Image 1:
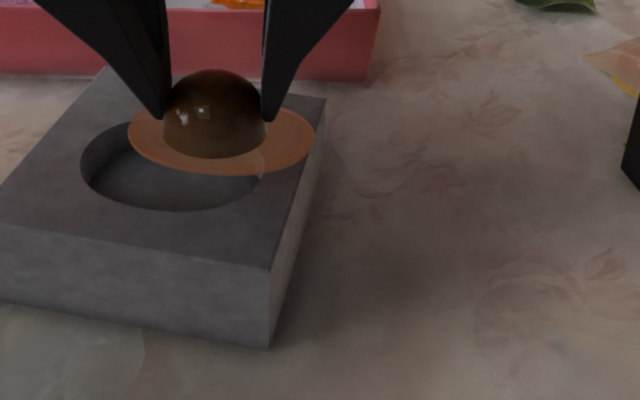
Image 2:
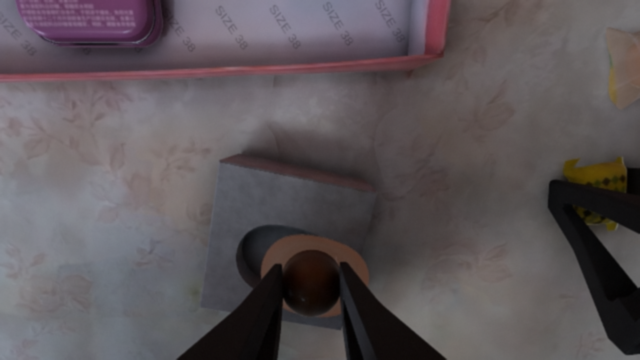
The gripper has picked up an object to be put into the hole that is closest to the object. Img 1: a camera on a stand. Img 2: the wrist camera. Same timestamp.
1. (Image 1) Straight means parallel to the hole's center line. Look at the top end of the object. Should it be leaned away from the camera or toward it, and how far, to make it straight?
Toward the camera, 5 degrees

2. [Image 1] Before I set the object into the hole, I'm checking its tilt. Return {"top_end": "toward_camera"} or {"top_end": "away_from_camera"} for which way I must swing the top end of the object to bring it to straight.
{"top_end": "toward_camera"}

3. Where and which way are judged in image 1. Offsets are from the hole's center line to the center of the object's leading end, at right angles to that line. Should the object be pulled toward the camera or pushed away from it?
pushed

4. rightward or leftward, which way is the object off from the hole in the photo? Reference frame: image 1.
rightward
